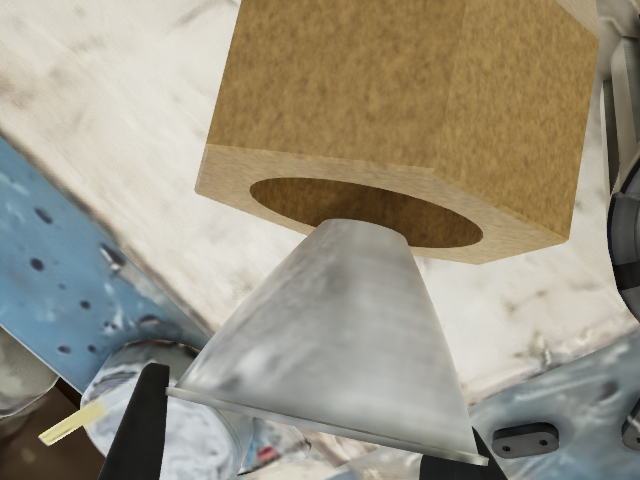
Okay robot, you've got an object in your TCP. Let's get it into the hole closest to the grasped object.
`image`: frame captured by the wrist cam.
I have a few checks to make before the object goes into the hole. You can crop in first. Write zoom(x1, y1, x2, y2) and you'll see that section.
zoom(190, 90, 570, 470)
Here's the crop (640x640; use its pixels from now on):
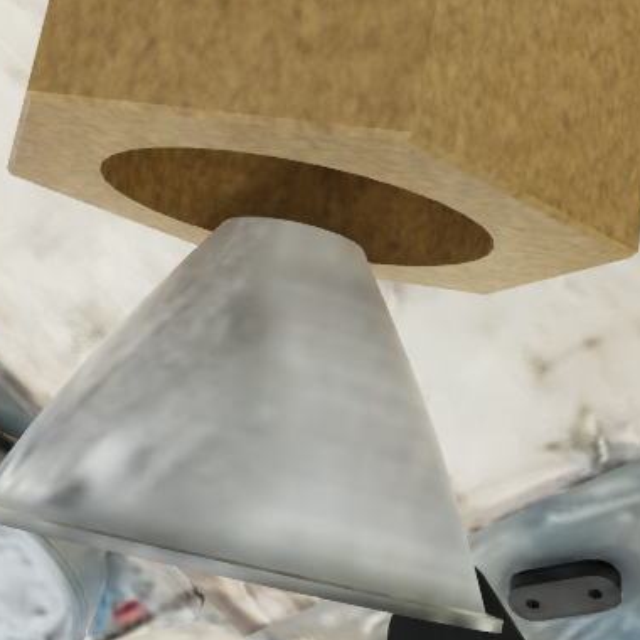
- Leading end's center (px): [292, 239]
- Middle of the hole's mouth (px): [294, 212]
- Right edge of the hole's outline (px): [490, 253]
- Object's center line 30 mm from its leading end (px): [226, 558]
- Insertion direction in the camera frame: [0.21, -0.96, 0.18]
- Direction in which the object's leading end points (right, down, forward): [0.21, -0.95, 0.21]
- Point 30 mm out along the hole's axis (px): [228, 533]
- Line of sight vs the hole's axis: 77°
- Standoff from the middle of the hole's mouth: 2.2 mm
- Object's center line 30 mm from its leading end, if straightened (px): [227, 558]
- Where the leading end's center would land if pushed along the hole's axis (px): [297, 217]
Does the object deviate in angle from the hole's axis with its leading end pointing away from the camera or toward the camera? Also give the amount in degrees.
Away, 2°
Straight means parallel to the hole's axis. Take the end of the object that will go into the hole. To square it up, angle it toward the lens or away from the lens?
Toward the lens
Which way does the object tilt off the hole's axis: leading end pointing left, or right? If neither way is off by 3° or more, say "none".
none
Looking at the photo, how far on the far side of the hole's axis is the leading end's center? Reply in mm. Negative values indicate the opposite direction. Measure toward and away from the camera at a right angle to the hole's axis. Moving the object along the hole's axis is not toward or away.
1.6
